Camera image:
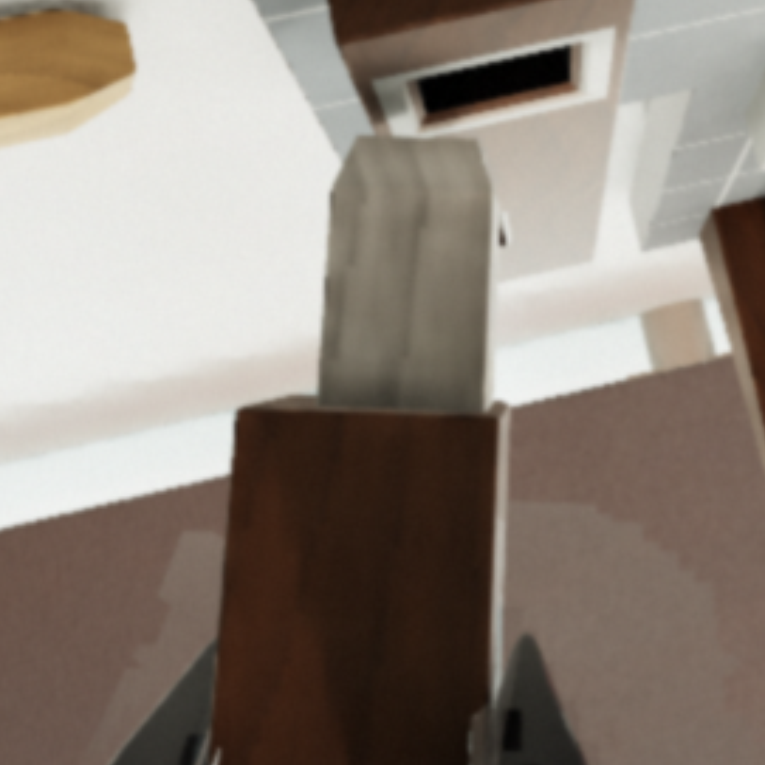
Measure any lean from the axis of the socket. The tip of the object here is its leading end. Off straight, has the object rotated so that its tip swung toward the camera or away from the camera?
Toward the camera

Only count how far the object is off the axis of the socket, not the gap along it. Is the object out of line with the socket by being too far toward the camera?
Yes

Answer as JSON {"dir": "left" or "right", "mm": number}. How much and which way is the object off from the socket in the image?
{"dir": "left", "mm": 6}

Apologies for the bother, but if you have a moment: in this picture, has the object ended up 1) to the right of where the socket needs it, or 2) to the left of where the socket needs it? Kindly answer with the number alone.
2

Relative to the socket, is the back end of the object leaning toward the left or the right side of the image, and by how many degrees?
Toward the left side, 15 degrees

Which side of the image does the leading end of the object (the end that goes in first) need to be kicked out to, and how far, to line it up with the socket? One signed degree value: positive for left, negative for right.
15°
